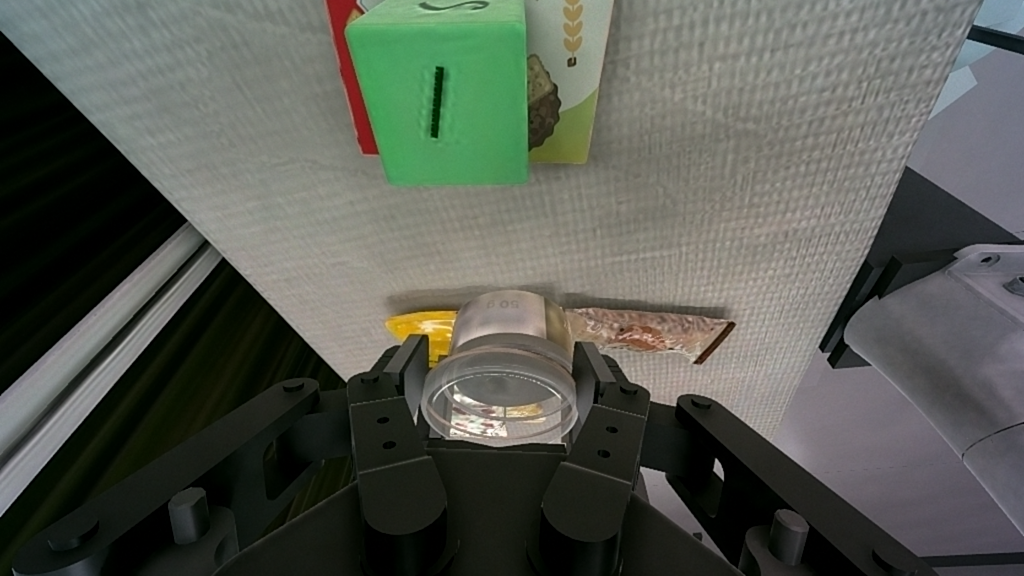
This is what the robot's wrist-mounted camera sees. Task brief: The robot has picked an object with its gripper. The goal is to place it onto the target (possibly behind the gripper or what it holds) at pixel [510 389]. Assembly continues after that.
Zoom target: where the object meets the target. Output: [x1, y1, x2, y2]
[360, 250, 630, 520]
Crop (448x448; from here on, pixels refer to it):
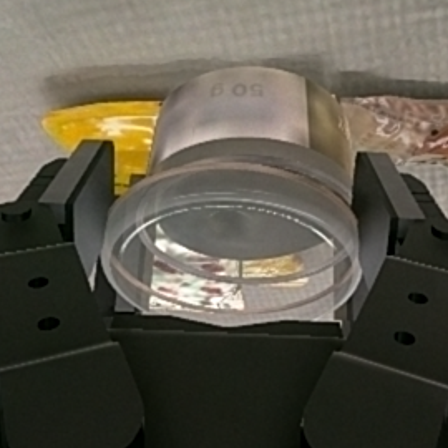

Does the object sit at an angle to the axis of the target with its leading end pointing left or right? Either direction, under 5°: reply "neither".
neither

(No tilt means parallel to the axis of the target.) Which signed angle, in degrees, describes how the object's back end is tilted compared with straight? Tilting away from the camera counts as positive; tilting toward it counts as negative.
-3°

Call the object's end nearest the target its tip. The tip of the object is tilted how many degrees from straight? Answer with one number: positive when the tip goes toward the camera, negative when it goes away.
-3°

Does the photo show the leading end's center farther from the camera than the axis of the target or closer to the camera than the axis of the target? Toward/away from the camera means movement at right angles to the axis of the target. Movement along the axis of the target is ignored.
Closer

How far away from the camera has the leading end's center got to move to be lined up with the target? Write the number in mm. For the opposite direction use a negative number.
+5.5
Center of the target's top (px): [249, 231]
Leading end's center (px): [232, 245]
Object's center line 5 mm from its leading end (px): [231, 263]
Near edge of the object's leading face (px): [234, 160]
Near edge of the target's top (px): [252, 160]
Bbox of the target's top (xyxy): [135, 160, 364, 287]
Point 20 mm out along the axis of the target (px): [248, 305]
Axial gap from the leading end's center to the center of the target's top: 7.4 mm
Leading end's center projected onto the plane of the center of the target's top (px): [233, 219]
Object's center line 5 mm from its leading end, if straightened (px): [232, 264]
